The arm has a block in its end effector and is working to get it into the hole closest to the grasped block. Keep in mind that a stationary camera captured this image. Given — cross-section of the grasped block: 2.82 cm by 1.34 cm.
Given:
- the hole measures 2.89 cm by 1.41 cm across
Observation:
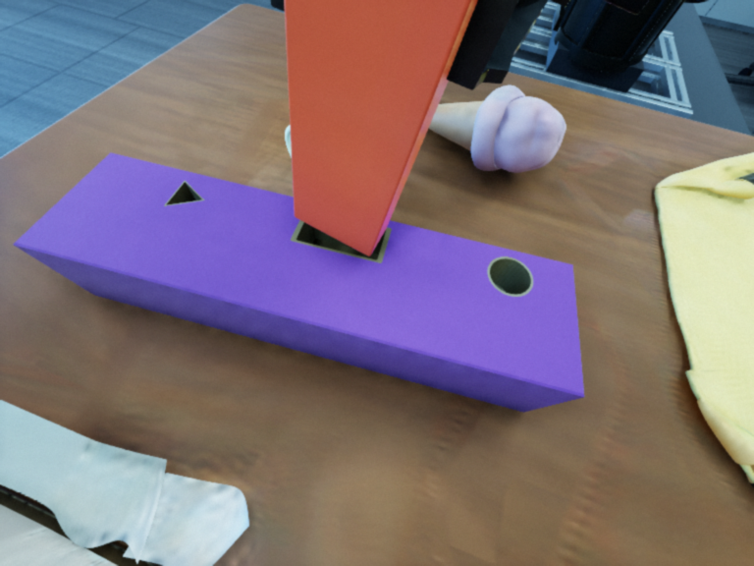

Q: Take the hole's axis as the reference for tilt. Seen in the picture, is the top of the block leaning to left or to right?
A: right
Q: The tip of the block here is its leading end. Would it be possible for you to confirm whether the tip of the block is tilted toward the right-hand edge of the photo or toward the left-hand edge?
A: It is tilted toward the left-hand edge.
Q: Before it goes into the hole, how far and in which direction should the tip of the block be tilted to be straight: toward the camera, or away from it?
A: 5° toward the camera
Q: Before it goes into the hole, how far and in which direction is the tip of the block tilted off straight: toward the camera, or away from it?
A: 5° away from the camera
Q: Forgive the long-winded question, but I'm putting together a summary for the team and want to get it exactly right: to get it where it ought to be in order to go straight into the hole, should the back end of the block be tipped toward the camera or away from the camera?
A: Away
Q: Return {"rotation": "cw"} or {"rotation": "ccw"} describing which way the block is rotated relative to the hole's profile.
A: {"rotation": "cw"}
